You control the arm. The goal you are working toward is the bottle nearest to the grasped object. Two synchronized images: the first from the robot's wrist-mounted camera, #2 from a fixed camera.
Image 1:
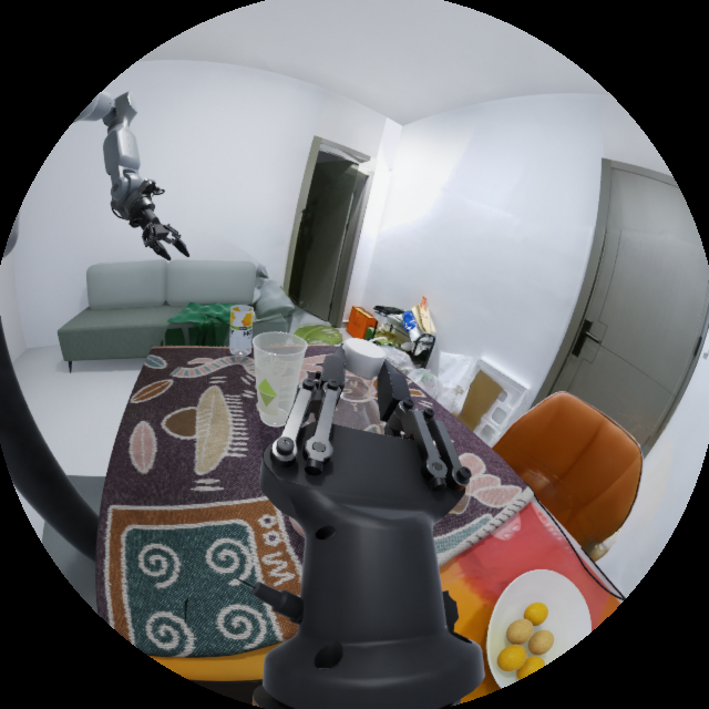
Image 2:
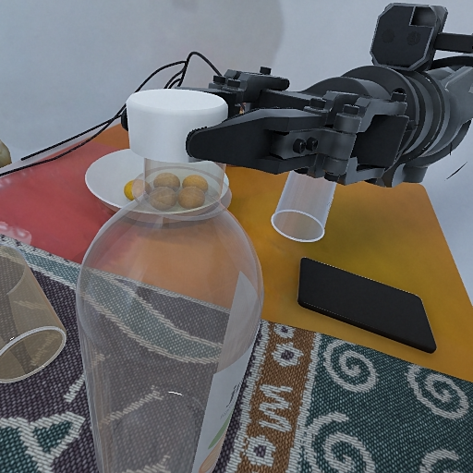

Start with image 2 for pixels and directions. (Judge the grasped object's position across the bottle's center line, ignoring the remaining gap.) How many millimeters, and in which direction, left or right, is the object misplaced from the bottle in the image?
3 mm, left

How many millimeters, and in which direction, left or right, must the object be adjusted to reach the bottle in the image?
3 mm, right

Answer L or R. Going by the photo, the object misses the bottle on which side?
L

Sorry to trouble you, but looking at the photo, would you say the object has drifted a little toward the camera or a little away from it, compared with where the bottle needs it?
toward

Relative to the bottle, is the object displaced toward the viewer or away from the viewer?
Toward the viewer

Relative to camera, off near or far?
Near

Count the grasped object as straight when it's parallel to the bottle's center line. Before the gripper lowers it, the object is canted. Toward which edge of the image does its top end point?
Left

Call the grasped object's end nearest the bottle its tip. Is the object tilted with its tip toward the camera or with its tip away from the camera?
It's tilted 5° with its tip toward the camera.

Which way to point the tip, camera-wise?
Away from the camera.

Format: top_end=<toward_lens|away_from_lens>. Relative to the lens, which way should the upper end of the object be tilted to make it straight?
top_end=toward_lens
